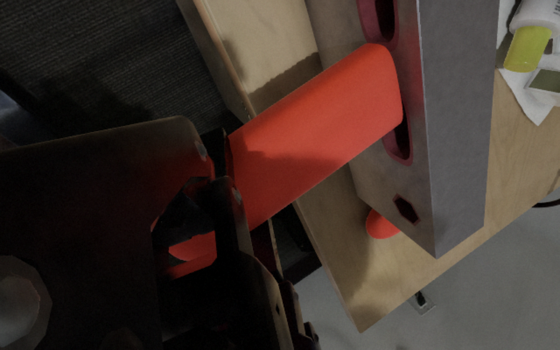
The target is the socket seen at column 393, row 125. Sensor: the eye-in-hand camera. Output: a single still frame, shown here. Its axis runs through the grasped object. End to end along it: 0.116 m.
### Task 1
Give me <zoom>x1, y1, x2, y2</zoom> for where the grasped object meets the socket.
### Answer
<zoom>190, 0, 440, 250</zoom>
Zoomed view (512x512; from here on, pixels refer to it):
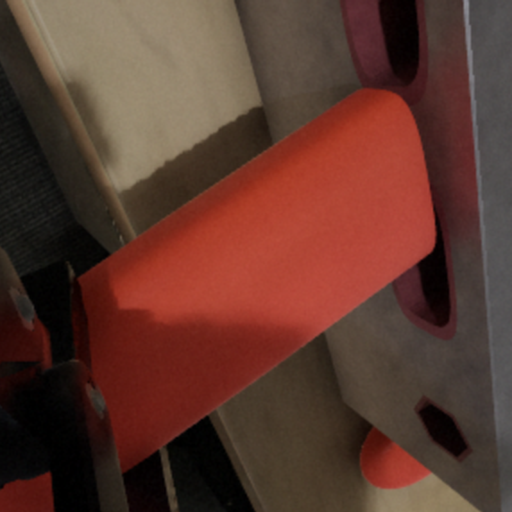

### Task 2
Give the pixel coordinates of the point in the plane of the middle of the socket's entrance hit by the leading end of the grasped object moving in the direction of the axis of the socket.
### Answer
(411, 166)

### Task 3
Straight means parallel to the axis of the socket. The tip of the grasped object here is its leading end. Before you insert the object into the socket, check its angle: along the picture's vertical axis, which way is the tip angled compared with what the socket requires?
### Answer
Up

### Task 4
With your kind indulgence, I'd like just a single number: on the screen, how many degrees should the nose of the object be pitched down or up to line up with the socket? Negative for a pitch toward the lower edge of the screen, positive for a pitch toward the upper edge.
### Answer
-4°

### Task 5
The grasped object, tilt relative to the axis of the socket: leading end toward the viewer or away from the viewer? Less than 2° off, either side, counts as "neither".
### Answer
neither

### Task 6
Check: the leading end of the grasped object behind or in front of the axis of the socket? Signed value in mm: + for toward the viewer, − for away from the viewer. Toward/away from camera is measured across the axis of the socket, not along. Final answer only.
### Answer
+16.7

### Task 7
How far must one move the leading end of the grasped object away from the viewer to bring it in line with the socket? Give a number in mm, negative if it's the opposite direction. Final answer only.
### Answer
+16.7

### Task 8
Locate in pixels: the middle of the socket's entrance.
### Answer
(416, 256)

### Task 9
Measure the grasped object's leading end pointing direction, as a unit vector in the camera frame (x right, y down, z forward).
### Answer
[0.81, -0.57, 0.16]

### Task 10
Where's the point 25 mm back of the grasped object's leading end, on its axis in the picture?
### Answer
(308, 236)

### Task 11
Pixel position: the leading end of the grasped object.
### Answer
(395, 175)
